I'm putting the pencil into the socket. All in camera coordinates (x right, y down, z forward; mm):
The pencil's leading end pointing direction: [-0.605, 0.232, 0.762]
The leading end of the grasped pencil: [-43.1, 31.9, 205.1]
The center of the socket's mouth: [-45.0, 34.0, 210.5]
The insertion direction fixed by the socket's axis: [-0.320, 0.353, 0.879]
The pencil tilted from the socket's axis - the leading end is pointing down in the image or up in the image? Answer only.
Up
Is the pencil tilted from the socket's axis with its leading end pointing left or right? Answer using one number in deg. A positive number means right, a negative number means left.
-19
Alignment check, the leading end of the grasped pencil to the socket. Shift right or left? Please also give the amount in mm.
0 mm
